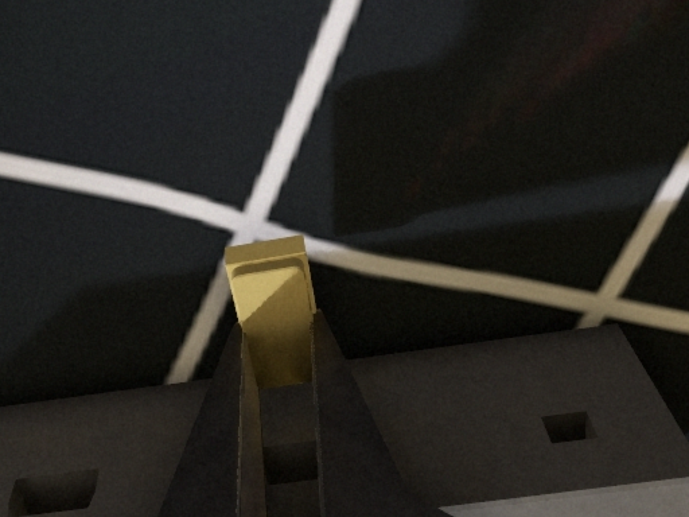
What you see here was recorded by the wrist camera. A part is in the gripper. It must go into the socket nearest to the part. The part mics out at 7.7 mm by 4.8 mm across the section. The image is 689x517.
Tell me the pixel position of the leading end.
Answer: (289, 373)
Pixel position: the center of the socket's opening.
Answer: (305, 460)
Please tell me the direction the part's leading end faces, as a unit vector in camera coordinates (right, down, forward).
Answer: [0.18, 0.74, 0.65]
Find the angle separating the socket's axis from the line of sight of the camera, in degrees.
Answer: 52
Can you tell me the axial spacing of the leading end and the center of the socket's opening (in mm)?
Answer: 9.3
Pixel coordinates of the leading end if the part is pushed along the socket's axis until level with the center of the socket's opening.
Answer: (301, 442)
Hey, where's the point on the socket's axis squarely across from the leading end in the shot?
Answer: (293, 389)
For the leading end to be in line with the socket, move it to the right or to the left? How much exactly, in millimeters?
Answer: 0.1 mm right
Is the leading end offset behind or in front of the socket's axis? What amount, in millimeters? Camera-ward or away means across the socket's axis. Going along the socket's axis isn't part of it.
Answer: 3.2 mm behind
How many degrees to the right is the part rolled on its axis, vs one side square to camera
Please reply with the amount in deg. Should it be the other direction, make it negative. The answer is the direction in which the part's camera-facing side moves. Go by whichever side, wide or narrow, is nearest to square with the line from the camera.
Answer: -4
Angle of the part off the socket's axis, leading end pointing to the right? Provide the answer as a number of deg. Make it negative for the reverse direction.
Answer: 2
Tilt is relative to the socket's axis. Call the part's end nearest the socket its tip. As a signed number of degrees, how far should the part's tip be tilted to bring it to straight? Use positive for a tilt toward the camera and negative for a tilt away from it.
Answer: +9°
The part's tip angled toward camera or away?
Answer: away
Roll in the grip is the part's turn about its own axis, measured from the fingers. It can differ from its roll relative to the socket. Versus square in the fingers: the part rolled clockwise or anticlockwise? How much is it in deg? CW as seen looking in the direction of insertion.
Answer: 2° anticlockwise
